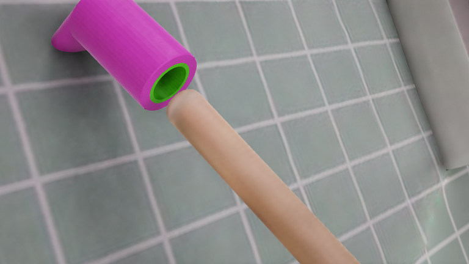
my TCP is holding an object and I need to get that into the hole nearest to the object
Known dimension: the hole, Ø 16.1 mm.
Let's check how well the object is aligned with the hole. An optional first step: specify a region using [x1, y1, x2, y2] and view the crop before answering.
[110, 50, 270, 210]
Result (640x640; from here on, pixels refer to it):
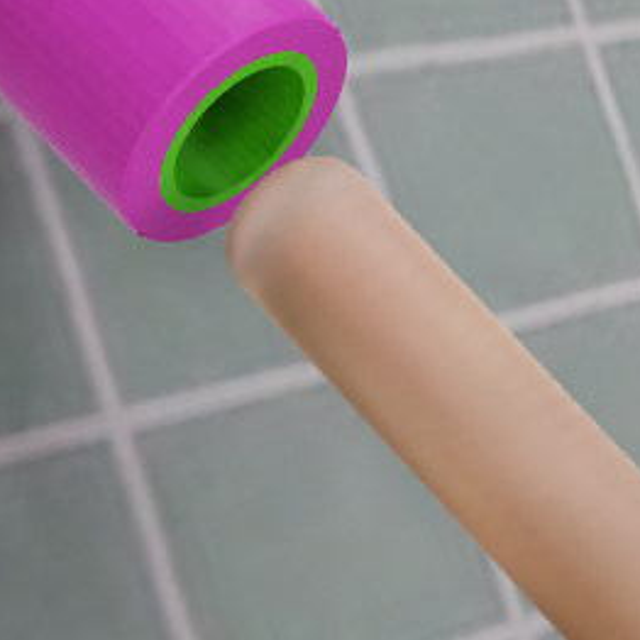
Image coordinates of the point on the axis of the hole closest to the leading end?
(288, 180)
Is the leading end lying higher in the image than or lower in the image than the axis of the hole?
lower
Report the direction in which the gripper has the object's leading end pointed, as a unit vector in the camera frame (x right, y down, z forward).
[-0.67, -0.71, 0.23]
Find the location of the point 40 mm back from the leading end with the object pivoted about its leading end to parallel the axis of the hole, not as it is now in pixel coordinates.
(564, 484)
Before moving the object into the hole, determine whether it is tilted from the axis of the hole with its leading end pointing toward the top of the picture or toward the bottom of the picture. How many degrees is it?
up, 3 degrees
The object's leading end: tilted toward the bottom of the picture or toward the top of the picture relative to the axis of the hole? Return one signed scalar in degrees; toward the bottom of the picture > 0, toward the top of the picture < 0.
-3
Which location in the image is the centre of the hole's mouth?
(240, 133)
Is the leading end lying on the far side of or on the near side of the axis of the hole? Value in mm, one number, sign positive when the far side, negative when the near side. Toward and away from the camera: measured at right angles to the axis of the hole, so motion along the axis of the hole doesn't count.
0
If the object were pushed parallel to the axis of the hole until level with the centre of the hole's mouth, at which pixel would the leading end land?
(222, 149)
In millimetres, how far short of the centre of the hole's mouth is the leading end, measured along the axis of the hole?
7 mm
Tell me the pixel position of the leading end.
(270, 197)
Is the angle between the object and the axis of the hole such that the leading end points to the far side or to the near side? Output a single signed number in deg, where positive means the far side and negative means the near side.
-6
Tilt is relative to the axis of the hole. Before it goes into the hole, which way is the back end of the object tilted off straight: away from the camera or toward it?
The back end is tilted 6° away from the camera.
